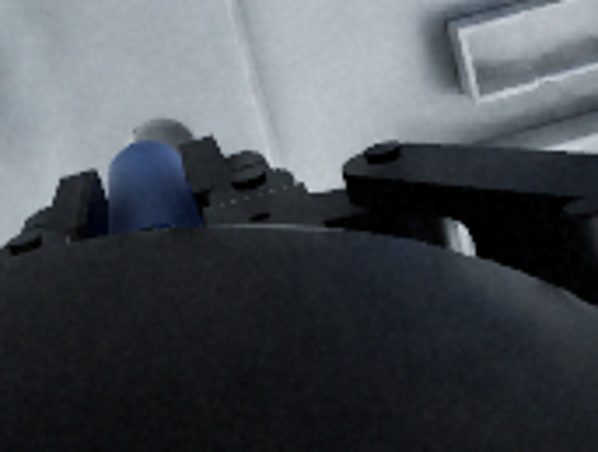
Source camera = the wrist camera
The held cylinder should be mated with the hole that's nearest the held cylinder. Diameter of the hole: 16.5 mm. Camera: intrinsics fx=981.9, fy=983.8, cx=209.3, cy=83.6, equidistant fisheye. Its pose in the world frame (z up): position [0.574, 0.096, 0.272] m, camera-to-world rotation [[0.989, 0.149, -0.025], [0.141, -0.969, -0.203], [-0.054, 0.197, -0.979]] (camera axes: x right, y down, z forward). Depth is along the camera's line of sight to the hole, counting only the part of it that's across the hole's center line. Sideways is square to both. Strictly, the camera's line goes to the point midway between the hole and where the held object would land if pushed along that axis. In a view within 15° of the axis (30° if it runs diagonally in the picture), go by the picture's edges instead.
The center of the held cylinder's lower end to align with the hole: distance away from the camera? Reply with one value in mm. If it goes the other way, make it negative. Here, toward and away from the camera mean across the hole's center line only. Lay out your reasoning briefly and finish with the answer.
Leading end at (147, 178), hole at (162, 153)
Gap along the axis ≈ 33.4 mm
Pushed straight in, it lands at (164, 137)
Its miss has a component of 15.7 px toward the camera
Scale that way ≈ 4.11 px/mm
Offset = 15.7 / 4.11 = 3.8 mm
So: 3.8
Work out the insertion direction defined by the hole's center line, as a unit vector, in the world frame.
[0.00, 0.00, -1.00]
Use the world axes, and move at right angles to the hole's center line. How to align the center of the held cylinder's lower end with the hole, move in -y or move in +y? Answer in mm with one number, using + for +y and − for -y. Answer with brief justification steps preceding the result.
Move right ≈ 0.9 mm, along [0.97, -0.23, 0.00]
Move away from the camera ≈ 3.8 mm, along [-0.23, -0.97, 0.00]
y: 0.9 × -0.23 + 3.8 × -0.97 = -3.9 mm
So: -3.9
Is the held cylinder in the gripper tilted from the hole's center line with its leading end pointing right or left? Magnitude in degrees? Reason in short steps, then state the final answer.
Leading end at (147, 178)
20 mm back along its center line: (152, 212)
If it were straight, that would be at (135, 210)
The difference has a component of 17.0 px right
At about 5.52 px/mm, that's 17.0 / 5.52 = 3.1 mm
Its rear end leans asin(3.1 / 20) = 9° that way, so its leading end points left
So: left, 9°
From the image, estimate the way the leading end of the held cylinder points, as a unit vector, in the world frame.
[-0.16, -0.01, -0.99]
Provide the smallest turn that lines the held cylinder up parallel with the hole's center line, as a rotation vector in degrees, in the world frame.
[0, -9, 0]
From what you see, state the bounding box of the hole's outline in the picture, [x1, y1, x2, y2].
[127, 118, 197, 187]
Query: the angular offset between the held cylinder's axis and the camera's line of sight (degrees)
18°
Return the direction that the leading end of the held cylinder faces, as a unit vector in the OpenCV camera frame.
[-0.11, -0.21, 0.97]
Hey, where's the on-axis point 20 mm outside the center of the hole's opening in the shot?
(152, 177)
